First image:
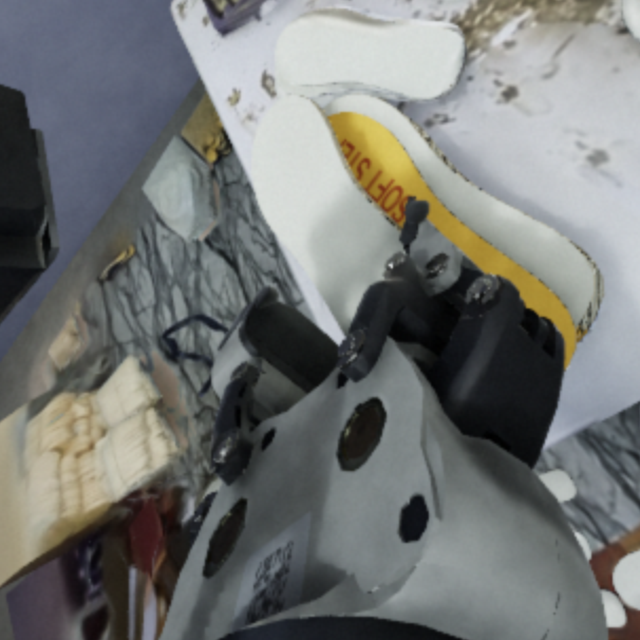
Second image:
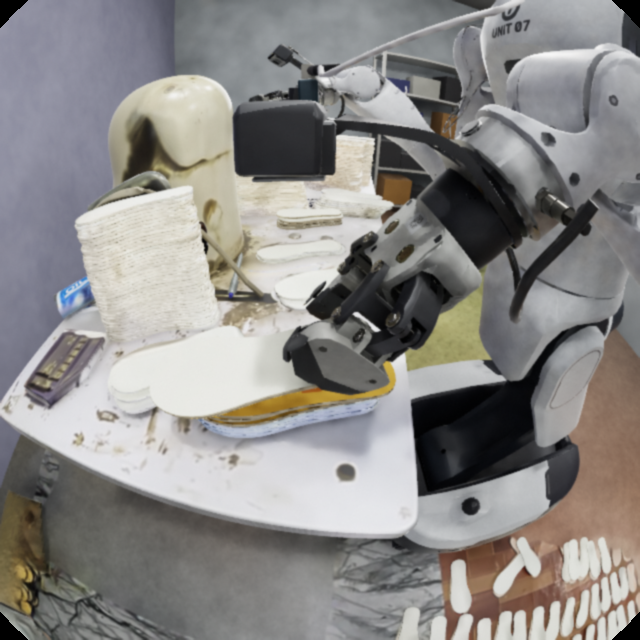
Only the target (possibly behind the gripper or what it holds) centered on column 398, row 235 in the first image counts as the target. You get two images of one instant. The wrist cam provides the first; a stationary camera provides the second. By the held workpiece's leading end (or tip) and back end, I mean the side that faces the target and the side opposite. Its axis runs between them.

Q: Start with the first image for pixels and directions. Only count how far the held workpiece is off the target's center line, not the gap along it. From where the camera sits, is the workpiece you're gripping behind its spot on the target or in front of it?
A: Behind
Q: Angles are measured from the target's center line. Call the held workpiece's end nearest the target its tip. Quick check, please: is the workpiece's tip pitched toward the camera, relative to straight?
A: Yes
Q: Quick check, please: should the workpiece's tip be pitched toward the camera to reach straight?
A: No
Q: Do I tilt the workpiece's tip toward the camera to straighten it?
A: No.
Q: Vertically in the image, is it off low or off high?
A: High
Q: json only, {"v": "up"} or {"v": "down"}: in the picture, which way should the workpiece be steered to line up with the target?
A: {"v": "down"}
